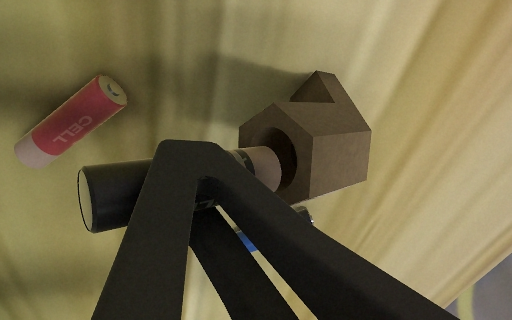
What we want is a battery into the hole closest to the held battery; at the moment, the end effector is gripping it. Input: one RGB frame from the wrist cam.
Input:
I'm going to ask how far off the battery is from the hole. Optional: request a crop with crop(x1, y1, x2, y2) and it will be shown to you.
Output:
crop(40, 10, 350, 320)
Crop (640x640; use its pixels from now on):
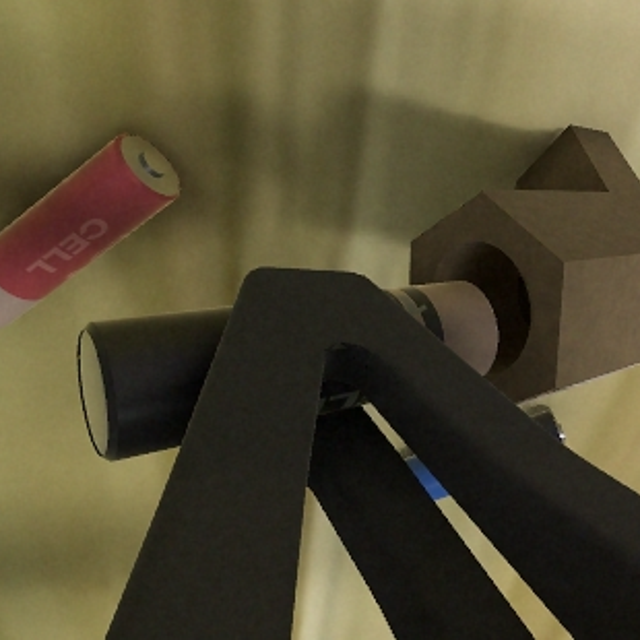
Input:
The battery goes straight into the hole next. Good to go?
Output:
Not yet. Tilt the battery's back end 7 deg to the near side, pivoting on its leading end. Move the battery 2.8 mm toward the top of the picture. Then slide it straight in.
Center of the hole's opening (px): (476, 309)
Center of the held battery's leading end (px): (473, 329)
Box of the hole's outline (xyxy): [429, 241, 530, 375]
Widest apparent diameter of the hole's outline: 135 px
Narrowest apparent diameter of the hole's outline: 100 px
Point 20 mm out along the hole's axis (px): (371, 326)
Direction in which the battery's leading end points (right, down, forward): [0.79, -0.11, 0.61]
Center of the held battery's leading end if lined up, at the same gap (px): (470, 310)
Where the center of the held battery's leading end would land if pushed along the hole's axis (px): (479, 327)
